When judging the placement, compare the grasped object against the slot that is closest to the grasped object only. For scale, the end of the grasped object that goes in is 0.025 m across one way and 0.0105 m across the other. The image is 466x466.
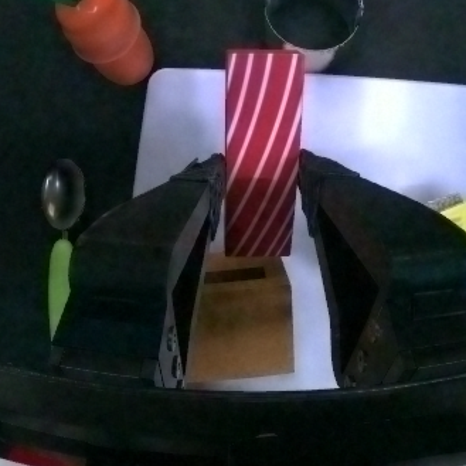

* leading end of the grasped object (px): [256, 250]
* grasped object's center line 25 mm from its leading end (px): [259, 193]
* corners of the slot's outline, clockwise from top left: [202, 272], [263, 266], [266, 278], [201, 284]
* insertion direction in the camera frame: [0.10, 0.99, 0.10]
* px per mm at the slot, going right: 2.4
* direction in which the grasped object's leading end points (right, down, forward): [0.00, 0.95, 0.32]
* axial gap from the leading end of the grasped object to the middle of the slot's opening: 14.5 mm
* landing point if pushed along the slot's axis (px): [259, 283]

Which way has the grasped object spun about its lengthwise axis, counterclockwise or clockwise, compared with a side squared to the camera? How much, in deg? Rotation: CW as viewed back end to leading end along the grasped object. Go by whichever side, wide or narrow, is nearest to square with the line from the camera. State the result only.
9° counterclockwise

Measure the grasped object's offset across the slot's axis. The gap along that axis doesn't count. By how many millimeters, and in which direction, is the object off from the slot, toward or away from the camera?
9.7 mm toward the camera

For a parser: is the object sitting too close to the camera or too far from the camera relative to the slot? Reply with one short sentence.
It is too close to the camera.

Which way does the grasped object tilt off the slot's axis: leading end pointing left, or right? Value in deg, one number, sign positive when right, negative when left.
-6

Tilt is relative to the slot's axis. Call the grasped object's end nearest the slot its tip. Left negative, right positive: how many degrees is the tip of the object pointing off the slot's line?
-6°

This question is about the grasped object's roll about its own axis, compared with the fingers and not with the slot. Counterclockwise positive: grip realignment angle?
-5°

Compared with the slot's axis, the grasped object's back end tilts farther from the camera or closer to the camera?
closer

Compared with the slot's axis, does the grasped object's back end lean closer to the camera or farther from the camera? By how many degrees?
13° closer
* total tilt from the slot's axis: 14°
